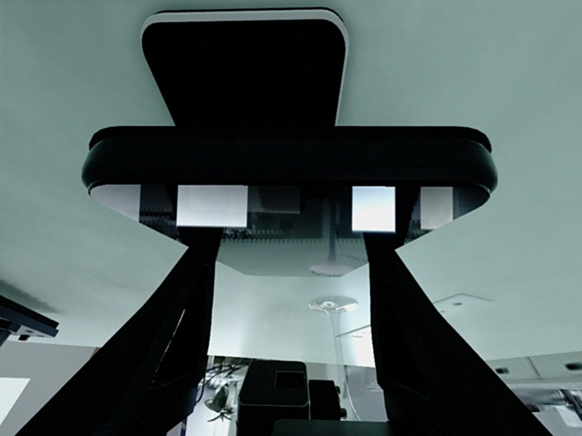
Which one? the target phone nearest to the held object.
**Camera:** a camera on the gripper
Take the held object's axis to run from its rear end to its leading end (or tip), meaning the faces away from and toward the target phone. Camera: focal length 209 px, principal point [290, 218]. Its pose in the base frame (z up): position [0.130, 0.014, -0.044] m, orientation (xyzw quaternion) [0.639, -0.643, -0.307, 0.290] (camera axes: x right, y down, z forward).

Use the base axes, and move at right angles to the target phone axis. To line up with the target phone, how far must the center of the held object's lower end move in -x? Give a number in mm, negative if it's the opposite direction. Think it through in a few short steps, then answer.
Move right ≈ -16.1 mm, along [-0.11, -0.99, 0.00]
Move away from the camera ≈ -3.5 mm, along [-0.99, 0.11, 0.00]
x: -16.1 × -0.11 + -3.5 × -0.99 = 5.2 mm
Answer: -5.2

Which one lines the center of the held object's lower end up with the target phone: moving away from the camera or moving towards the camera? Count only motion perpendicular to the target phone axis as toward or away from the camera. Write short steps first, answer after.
Leading end at [291, 240], target phone at [265, 196]
Gap along the axis ≈ 26.5 mm
Pushed straight on, it lands at [292, 203]
Its miss has a component of 4.2 px away from the camera
Scale that way ≈ 1.2 px/mm
Offset = 4.2 / 1.2 = 3.5 mm
Answer: towards

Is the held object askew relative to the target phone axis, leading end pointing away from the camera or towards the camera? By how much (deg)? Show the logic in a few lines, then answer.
If it were straight, the held object would be seen about 56° from end-on
It's seen about 75° from end-on
Its rear end leans 75 - 56 = 19° away from the camera, so its leading end points towards the camera
Answer: towards, 19 deg

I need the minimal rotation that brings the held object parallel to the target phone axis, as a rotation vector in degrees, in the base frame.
[0, 19, 0]

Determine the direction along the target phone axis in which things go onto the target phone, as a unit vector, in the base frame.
[0.00, 0.00, -1.00]

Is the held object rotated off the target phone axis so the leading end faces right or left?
left

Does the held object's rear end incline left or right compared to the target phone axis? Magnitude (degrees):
right, 2 deg

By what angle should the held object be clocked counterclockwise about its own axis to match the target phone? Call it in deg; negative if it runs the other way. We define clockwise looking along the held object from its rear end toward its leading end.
0

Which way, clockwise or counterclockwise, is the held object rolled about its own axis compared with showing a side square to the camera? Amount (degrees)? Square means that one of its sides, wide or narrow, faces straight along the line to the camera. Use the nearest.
counterclockwise, 1 deg
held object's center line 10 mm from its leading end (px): [291, 259]
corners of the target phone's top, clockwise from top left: [127, 21], [352, 17], [315, 260], [234, 259]
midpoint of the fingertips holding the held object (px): [291, 242]
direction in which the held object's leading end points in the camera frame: [0.02, -0.93, 0.36]
